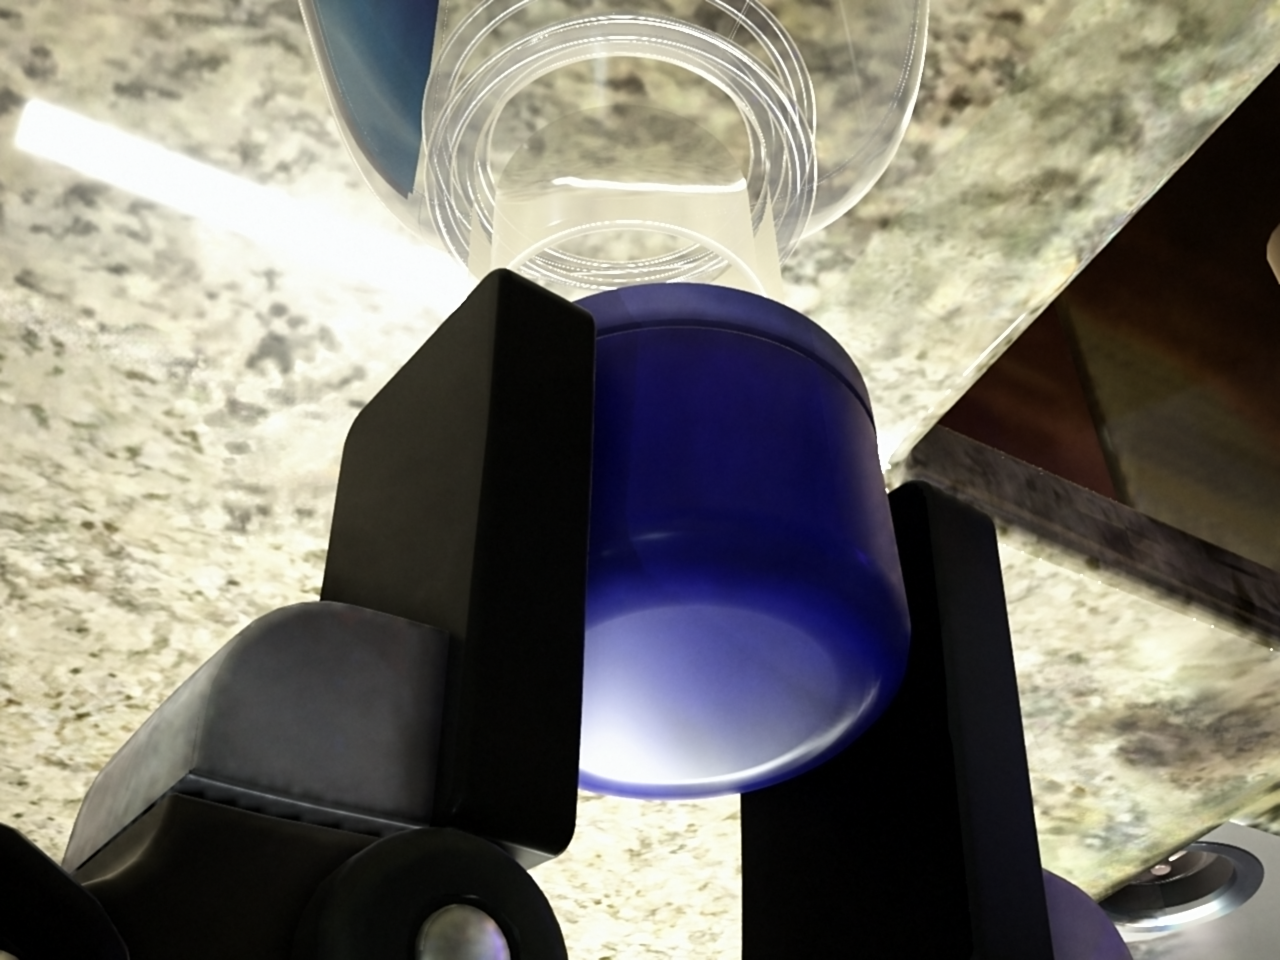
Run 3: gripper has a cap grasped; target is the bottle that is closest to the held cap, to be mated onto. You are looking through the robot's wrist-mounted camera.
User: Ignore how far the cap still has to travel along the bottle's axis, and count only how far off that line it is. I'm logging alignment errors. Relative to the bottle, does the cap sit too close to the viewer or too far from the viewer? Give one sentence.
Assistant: It sits too far from the viewer.
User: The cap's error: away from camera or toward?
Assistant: Away from the camera.
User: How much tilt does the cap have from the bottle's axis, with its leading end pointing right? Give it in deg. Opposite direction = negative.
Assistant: -1
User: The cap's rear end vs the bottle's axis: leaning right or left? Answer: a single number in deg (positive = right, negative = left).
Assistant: 1
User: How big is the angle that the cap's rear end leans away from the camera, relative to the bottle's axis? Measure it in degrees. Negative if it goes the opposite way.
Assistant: 0
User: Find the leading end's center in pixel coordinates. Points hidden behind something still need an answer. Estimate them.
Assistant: (665, 438)
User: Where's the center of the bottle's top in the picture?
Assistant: (625, 340)
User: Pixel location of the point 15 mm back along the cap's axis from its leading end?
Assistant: (676, 597)
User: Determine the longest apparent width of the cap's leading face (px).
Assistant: 414
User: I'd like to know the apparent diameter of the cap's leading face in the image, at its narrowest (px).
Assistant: 288
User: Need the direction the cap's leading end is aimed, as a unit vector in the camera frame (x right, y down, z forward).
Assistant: [-0.04, -0.74, 0.68]
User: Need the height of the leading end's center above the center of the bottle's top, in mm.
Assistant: 8.9
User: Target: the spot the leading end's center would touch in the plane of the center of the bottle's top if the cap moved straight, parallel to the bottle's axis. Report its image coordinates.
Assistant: (661, 357)
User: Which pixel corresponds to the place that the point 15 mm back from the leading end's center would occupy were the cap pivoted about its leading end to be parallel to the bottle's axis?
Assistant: (673, 596)
